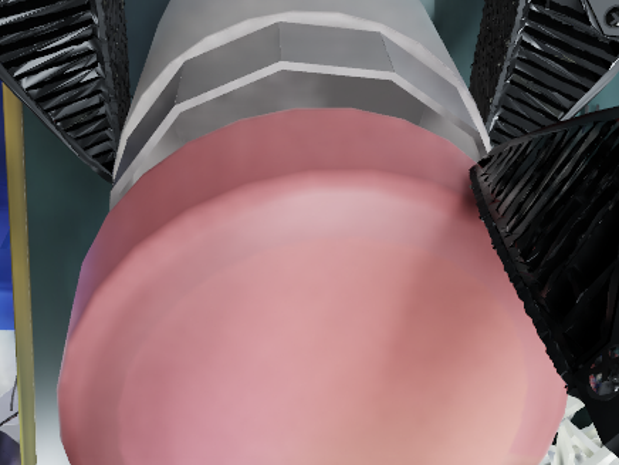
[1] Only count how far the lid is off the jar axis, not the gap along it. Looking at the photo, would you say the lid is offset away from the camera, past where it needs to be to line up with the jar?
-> Yes

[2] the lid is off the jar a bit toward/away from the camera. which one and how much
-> away, 8.4 mm

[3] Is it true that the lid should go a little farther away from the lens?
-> No

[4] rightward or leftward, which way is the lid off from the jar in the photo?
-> leftward

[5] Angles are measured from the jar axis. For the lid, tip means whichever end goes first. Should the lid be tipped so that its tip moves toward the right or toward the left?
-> Its tip should move toward the right.

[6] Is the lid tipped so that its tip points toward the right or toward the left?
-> Its tip points toward the left.

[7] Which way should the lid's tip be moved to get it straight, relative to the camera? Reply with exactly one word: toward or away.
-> away

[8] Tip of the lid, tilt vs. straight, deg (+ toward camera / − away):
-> 2°
